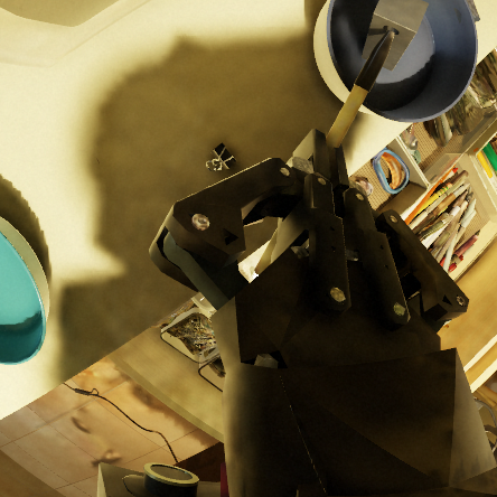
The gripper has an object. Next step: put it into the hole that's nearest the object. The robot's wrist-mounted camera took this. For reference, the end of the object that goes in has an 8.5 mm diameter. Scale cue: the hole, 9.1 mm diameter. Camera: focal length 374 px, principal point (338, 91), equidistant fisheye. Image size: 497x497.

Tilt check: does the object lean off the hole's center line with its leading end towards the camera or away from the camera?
Towards

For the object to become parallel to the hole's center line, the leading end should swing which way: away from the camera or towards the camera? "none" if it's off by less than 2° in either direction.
Away

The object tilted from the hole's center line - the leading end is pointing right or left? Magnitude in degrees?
Right, 4°

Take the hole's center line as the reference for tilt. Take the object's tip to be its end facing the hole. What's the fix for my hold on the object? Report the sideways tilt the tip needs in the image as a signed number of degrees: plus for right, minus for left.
-4°

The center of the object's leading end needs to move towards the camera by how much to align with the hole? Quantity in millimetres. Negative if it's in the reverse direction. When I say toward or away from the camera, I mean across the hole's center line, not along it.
-2

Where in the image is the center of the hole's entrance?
(391, 30)

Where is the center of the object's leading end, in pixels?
(391, 31)

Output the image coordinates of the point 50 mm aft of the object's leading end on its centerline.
(346, 116)

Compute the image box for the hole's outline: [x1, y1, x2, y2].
[383, 25, 399, 34]

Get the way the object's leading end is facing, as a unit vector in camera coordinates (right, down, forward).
[0.47, -0.88, 0.07]

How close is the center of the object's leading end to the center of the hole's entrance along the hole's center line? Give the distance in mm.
2 mm

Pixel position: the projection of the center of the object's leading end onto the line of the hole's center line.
(390, 32)

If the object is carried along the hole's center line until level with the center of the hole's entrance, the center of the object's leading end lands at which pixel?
(392, 29)

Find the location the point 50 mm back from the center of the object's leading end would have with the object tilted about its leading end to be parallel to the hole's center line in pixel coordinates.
(352, 118)
